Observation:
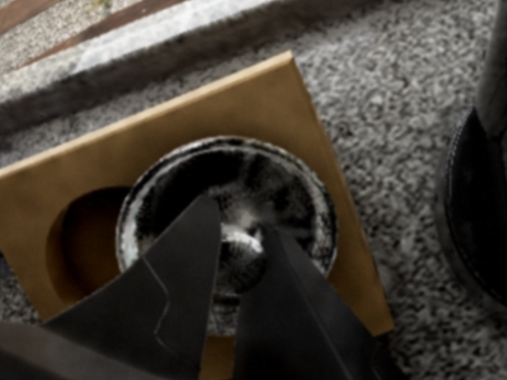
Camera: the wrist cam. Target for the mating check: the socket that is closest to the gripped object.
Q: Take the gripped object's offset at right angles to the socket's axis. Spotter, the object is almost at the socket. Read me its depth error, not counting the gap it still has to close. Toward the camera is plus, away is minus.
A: +22.6 mm
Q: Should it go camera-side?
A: No.
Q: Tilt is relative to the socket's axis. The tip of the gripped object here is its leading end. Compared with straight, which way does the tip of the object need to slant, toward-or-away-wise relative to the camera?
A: Toward the camera
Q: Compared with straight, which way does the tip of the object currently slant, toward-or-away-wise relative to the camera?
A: Away from the camera
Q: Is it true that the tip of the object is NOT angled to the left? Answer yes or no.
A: no
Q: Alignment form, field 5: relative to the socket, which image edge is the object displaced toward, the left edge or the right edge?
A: Right edge
